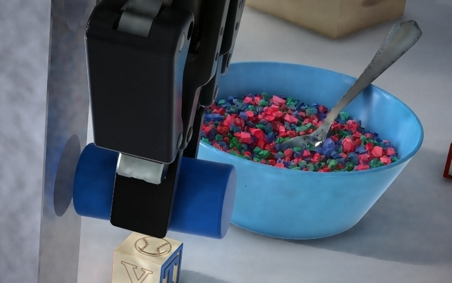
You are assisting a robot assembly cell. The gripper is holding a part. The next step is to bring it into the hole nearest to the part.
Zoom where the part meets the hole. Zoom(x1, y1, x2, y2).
zoom(20, 3, 300, 283)
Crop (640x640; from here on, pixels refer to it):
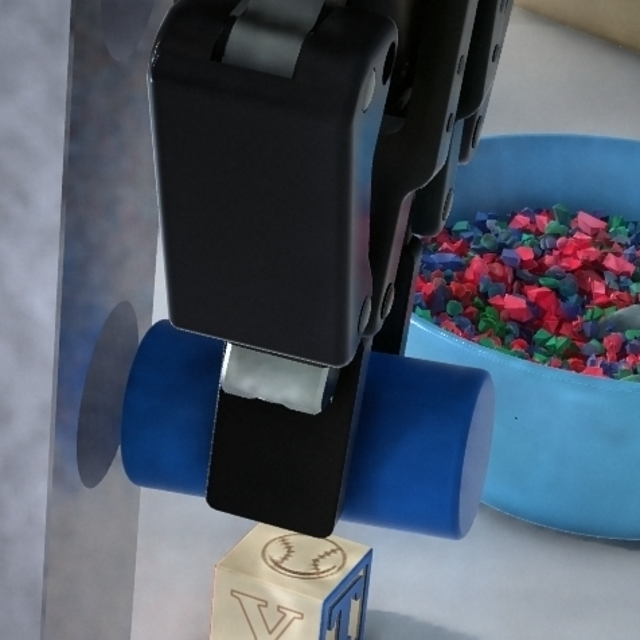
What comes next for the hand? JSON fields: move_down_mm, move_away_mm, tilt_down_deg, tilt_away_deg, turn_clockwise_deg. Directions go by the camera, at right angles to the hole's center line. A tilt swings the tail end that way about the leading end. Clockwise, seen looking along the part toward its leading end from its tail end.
{"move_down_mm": 0.1, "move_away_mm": -0.5, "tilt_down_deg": 1, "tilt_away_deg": 3, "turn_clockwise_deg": 0}
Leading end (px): (147, 401)
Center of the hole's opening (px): (108, 394)
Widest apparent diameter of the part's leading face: 170 px
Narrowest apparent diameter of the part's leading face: 51 px
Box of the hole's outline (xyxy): [76, 301, 138, 488]
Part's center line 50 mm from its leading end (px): (433, 448)
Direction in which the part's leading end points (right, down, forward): [-0.97, -0.15, 0.17]
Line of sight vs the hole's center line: 75 deg
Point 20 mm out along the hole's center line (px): (222, 416)
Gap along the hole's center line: 7 mm
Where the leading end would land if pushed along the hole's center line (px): (109, 394)
